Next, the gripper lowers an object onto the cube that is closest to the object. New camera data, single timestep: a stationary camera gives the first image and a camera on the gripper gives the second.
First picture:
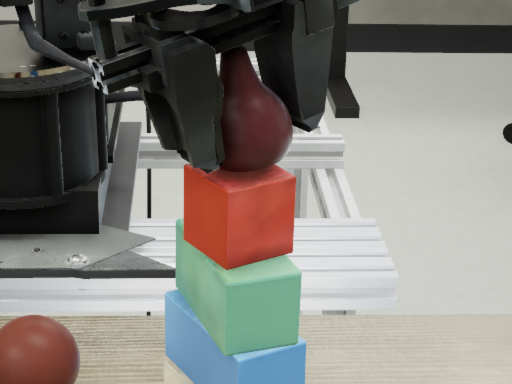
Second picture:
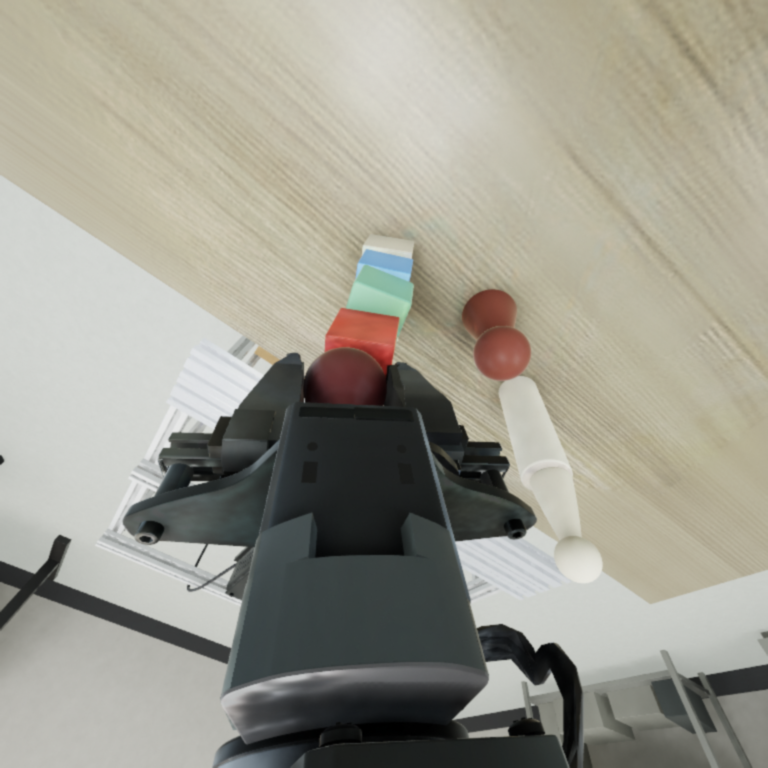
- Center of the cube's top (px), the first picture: (240, 170)
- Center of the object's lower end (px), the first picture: (249, 154)
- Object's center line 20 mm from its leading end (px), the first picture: (241, 102)
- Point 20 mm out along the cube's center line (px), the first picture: (241, 116)
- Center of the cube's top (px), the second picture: (356, 370)
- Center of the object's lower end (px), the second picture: (345, 375)
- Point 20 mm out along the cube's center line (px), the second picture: (347, 398)
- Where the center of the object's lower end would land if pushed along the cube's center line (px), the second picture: (348, 369)
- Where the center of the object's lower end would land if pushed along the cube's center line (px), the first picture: (248, 168)
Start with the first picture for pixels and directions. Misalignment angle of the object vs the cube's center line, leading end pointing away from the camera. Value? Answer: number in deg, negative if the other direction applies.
6
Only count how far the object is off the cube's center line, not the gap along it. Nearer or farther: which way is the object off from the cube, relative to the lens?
Farther
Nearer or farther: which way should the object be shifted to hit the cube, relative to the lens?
Nearer
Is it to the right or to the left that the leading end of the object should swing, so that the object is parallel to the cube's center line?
Left
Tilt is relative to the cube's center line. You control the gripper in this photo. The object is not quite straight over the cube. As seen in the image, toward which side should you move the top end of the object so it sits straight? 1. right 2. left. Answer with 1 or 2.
1
